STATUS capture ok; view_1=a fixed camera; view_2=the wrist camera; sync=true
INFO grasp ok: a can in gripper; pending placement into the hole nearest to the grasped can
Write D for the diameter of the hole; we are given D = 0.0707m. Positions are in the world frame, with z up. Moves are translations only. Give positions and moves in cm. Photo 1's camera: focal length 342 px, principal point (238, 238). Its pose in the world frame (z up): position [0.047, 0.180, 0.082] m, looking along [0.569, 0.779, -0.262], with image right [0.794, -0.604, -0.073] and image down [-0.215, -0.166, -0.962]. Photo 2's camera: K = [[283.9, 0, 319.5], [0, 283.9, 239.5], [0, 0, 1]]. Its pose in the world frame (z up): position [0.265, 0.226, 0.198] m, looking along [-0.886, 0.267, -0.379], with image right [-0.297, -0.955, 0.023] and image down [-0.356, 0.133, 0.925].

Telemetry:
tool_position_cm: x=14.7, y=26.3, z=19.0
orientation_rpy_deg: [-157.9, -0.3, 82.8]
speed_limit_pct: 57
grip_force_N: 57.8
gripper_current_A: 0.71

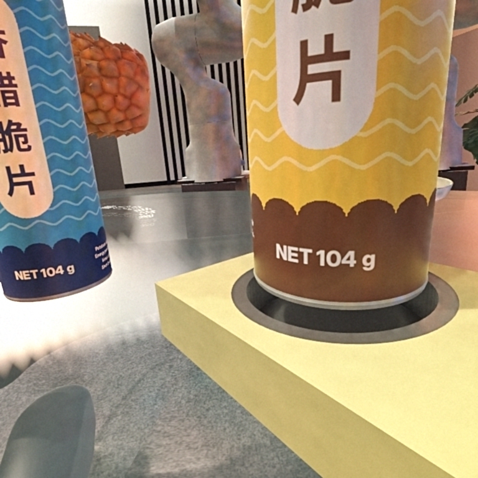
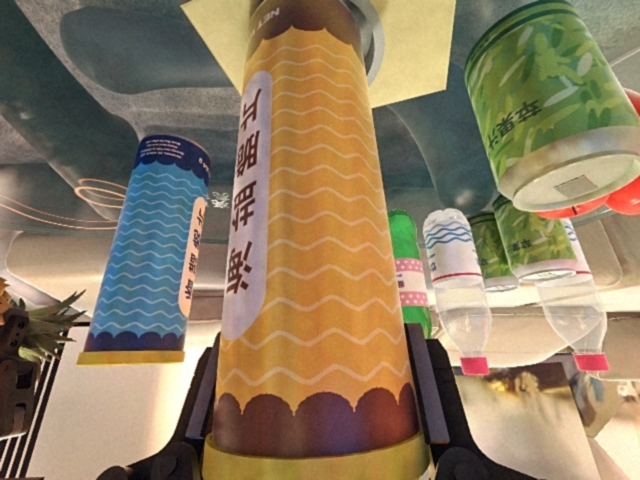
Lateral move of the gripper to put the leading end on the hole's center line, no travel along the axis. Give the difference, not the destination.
x=-0.7, y=-0.6, z=0.0
